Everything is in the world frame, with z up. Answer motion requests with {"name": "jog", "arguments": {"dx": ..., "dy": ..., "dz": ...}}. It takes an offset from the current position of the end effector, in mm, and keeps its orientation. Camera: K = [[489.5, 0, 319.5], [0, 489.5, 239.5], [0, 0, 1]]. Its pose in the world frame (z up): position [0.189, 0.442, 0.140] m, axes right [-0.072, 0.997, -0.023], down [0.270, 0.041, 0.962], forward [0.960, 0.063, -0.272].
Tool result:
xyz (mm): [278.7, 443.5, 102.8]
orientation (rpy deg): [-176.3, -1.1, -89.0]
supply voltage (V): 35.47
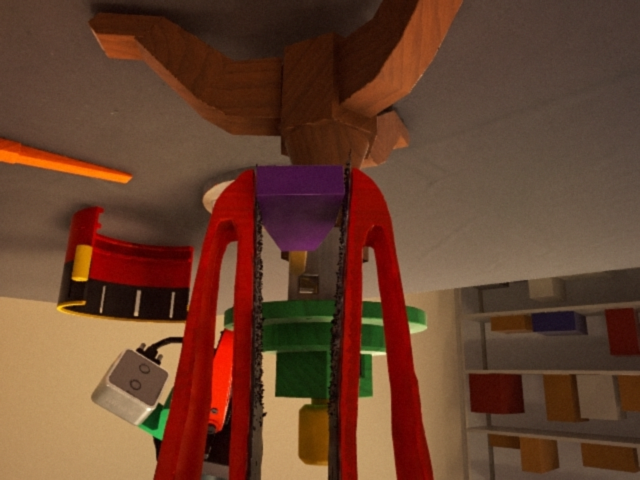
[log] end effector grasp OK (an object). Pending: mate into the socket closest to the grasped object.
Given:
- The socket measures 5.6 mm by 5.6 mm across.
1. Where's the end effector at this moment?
[278.7, 443.5, 102.8]
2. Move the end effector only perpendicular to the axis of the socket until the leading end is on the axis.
{"name": "jog", "arguments": {"dx": 0.0, "dy": 3.9, "dz": 4.8}}
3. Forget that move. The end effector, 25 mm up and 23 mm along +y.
{"name": "jog", "arguments": {"dx": 0.0, "dy": 23.0, "dz": 25.0}}
